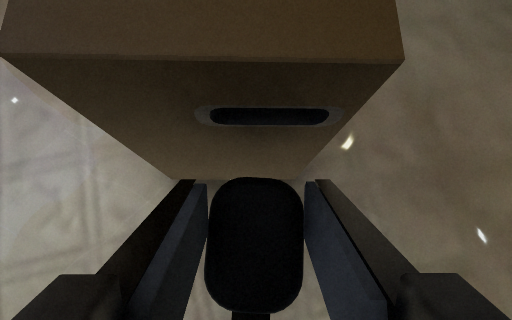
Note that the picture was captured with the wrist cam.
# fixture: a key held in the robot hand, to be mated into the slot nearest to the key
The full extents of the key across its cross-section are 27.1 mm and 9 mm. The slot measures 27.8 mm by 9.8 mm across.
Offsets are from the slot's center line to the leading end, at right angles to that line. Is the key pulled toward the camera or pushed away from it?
pushed
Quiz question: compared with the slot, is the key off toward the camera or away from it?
Away from it
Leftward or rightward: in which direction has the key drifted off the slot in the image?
Leftward
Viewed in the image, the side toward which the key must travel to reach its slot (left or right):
Right
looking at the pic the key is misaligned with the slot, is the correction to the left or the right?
to the right
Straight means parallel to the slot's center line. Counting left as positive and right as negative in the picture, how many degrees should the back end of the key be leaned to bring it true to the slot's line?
-4°
